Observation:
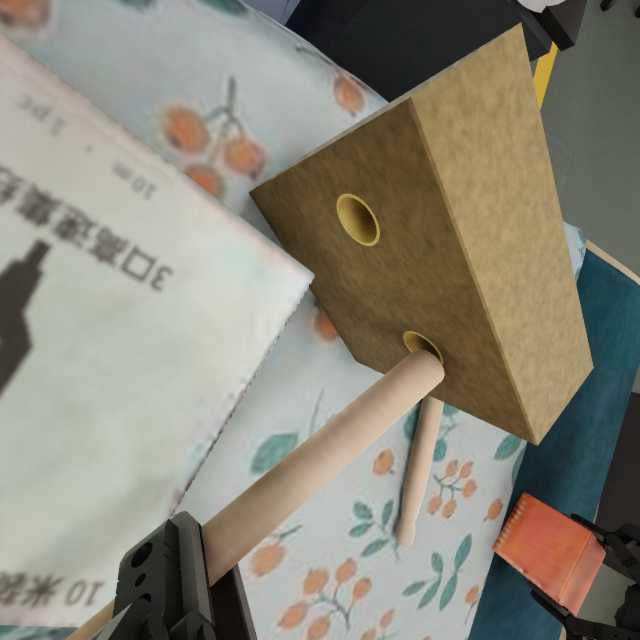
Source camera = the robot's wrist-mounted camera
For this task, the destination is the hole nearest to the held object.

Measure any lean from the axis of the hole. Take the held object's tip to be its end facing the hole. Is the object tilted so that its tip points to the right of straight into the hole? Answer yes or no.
yes
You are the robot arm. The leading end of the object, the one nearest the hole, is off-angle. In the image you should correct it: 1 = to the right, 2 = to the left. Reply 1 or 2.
2
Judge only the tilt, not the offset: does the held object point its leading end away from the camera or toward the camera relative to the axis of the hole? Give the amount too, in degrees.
away, 1 deg
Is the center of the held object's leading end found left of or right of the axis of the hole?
right
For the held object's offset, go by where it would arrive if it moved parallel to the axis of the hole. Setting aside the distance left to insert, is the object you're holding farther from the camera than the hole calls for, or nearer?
Nearer
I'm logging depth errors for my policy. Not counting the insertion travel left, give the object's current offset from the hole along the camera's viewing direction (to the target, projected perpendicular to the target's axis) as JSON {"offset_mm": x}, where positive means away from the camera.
{"offset_mm": -3.6}
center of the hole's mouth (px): (422, 349)
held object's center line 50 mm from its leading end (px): (342, 438)
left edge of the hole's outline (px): (406, 335)
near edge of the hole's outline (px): (428, 341)
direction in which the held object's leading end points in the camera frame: [0.78, -0.56, 0.27]
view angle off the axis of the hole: 64 deg
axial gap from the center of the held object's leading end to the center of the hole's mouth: 2.1 mm
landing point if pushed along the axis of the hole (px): (436, 357)
